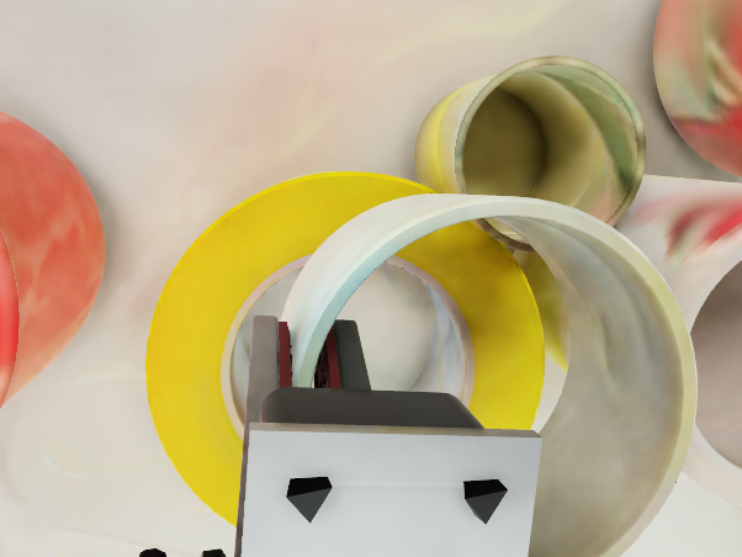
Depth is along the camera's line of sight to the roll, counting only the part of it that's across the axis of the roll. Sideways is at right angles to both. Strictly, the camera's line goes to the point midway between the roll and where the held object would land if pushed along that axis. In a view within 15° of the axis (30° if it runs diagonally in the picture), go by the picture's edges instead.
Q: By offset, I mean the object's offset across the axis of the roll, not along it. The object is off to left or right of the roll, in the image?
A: Right
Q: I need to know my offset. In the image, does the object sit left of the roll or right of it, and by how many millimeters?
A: Right of it, 27 mm
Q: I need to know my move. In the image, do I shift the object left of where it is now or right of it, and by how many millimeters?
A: Left of it, 27 mm
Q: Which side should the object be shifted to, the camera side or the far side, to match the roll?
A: The far side, 8 mm.
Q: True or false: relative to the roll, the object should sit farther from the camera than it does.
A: True
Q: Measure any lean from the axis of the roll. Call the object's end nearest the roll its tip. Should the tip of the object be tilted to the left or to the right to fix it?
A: The tip should be tilted to the right.
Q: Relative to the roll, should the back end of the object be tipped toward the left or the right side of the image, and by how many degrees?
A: Toward the left side, 5 degrees
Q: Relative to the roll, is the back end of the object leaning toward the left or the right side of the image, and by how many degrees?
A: Toward the right side, 5 degrees
